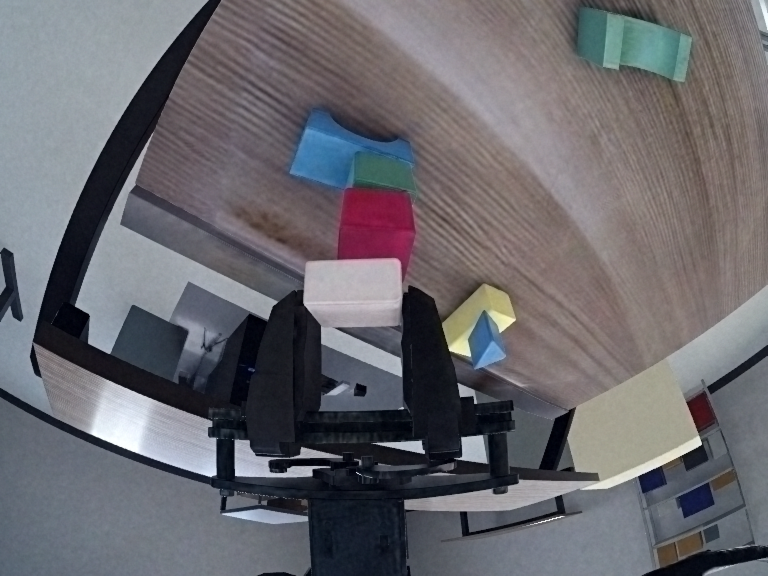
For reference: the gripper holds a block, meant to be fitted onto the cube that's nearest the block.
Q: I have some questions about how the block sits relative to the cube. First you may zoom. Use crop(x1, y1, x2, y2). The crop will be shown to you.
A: crop(270, 100, 510, 340)
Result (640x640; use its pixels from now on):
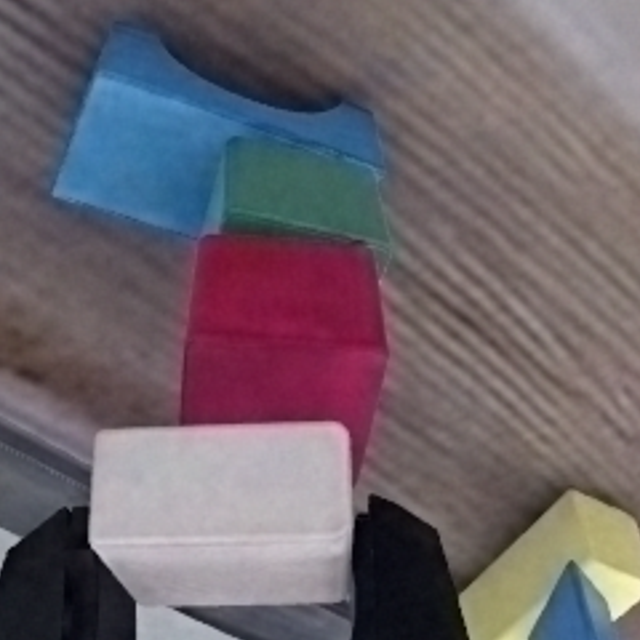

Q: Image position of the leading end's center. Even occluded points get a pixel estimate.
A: [231, 467]

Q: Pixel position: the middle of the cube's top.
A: [277, 423]

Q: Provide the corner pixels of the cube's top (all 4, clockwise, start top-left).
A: [184, 335], [392, 352], [356, 498], [175, 487]

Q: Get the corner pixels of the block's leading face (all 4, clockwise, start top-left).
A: [92, 426], [348, 417], [346, 502], [139, 508]

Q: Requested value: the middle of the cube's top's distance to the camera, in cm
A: 14.6 cm

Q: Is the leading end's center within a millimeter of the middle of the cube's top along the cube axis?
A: No

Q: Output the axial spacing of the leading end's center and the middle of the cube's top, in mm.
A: 18 mm

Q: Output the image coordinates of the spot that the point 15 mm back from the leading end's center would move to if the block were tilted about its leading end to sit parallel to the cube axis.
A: [229, 554]

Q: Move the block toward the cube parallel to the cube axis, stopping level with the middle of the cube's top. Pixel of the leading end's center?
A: [233, 380]

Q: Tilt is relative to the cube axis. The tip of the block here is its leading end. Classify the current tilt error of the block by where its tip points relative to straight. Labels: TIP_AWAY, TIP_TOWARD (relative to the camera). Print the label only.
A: TIP_TOWARD

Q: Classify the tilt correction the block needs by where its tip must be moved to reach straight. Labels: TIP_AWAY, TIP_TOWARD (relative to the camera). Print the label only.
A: TIP_AWAY

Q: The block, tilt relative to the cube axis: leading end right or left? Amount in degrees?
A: 0°

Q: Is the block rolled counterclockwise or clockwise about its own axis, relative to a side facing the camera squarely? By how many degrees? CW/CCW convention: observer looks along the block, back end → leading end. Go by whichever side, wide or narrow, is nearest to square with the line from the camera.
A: Counterclockwise, 6°

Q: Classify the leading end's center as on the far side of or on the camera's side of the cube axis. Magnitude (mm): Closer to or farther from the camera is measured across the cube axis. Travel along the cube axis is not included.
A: Camera's side, 8 mm

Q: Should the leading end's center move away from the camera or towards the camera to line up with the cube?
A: Away

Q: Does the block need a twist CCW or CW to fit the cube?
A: It needs a 10° twist CW.

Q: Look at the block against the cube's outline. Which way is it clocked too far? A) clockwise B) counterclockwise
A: B

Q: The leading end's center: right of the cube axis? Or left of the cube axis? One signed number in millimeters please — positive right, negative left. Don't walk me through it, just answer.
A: -6

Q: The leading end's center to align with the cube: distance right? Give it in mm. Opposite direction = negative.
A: 6

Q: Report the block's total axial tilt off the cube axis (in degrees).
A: 23°
